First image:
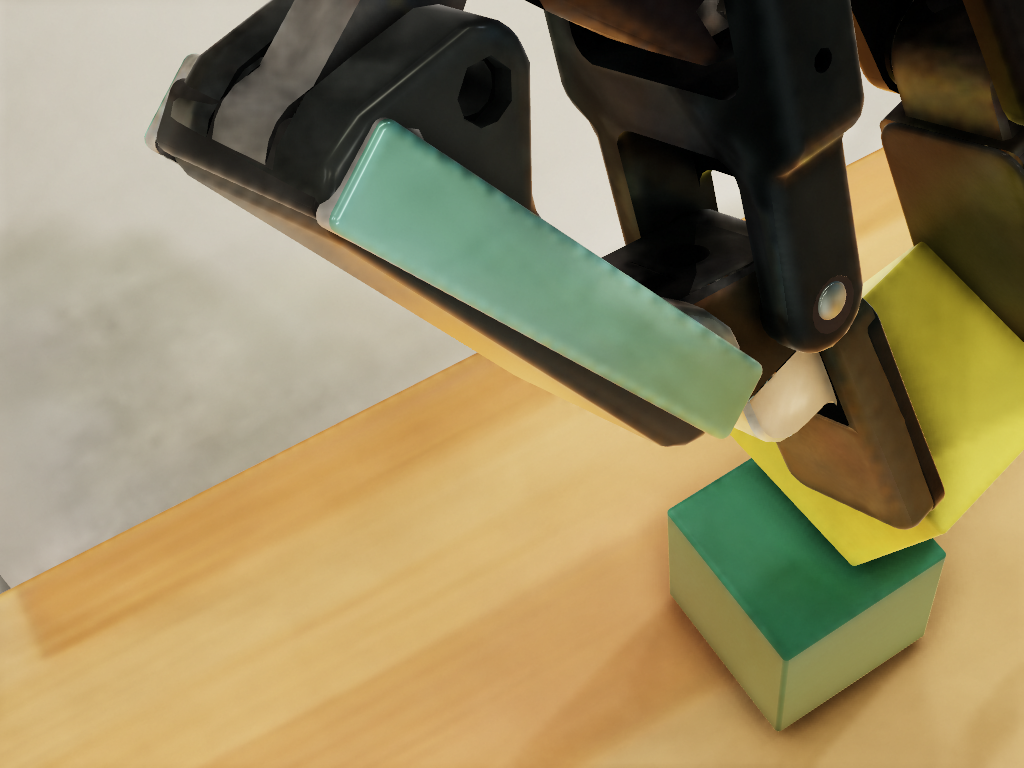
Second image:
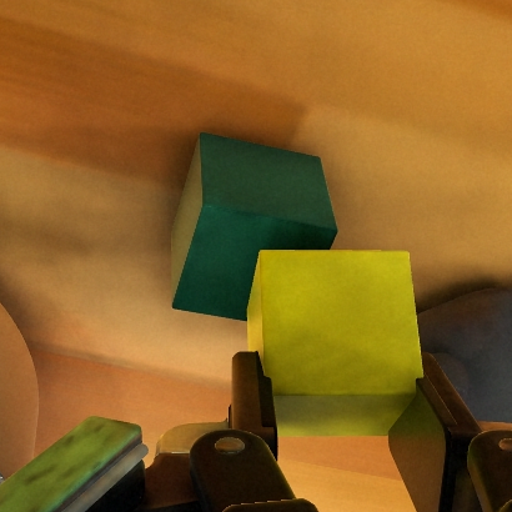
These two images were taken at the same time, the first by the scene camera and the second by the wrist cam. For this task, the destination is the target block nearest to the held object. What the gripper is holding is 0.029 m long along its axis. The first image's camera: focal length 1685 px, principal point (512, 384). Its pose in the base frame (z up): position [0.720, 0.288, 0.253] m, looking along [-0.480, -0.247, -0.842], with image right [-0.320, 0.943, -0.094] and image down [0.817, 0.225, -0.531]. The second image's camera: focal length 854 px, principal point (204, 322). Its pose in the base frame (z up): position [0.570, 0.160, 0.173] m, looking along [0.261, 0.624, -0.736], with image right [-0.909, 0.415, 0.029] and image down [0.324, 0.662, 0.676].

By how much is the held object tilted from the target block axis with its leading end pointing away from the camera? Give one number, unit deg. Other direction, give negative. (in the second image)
-24
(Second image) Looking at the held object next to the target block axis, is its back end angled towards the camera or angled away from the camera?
Away
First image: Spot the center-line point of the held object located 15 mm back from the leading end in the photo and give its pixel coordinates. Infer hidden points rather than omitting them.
(891, 405)
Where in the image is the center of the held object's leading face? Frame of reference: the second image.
(322, 281)
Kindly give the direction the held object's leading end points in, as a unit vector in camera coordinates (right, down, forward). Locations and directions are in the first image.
[-0.21, 0.25, 0.95]
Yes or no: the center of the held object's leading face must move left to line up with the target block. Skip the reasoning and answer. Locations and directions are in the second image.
Yes
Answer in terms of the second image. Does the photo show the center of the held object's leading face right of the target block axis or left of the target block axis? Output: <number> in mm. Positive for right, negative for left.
14
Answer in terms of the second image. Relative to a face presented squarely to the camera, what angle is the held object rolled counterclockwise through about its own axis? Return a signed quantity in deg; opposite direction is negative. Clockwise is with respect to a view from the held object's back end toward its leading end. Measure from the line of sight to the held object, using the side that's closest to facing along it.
-11
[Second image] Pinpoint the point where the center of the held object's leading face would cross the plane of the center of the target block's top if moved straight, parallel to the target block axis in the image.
(317, 258)
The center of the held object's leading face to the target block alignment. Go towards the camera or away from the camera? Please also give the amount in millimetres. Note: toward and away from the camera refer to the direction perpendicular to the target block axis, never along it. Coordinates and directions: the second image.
1 mm away
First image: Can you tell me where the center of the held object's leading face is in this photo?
(848, 430)
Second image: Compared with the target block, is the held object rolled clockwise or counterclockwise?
Counterclockwise
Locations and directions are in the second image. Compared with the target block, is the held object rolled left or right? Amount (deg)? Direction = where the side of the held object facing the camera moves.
13° left
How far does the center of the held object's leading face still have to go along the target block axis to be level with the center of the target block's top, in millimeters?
8 mm
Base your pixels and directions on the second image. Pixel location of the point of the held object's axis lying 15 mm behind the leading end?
(327, 348)
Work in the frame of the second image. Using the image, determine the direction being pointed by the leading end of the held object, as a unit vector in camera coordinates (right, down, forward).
[-0.01, -0.92, 0.39]
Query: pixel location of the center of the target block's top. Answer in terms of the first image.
(804, 531)
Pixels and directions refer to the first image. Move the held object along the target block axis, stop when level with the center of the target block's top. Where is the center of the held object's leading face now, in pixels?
(844, 455)
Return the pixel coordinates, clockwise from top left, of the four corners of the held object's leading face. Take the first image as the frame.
(715, 421), (844, 297), (977, 438), (852, 568)
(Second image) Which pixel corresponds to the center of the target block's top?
(252, 271)
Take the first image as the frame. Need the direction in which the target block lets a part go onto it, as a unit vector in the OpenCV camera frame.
[0.09, 0.53, 0.84]
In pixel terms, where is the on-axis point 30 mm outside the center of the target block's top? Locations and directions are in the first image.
(816, 426)
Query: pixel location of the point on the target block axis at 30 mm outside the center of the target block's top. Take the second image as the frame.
(263, 371)
